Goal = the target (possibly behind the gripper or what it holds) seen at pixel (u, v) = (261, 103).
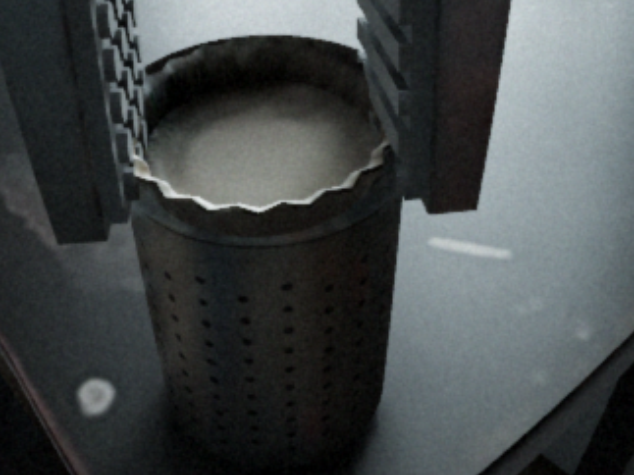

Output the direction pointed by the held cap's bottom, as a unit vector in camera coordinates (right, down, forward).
[0.03, 0.75, 0.66]
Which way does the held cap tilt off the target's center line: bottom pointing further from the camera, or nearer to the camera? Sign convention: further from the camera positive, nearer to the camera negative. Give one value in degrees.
5
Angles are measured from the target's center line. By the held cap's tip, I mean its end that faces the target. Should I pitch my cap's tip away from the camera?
No.
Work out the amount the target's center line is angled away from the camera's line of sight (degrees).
59 degrees
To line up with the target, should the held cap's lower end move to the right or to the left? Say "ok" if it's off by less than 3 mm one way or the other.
ok
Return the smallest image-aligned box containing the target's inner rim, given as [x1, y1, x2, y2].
[109, 37, 413, 195]
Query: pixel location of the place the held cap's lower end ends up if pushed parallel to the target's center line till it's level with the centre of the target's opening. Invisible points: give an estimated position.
[260, 166]
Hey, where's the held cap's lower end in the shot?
[260, 156]
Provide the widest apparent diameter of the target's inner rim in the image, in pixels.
305 px
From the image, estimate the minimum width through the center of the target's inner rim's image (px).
158 px
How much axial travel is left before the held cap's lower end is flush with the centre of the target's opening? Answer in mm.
1.3 mm
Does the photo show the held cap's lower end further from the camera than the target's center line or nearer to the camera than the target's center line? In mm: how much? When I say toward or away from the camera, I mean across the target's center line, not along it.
nearer, 13.1 mm
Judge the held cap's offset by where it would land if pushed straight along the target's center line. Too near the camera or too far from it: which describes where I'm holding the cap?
Too near the camera.
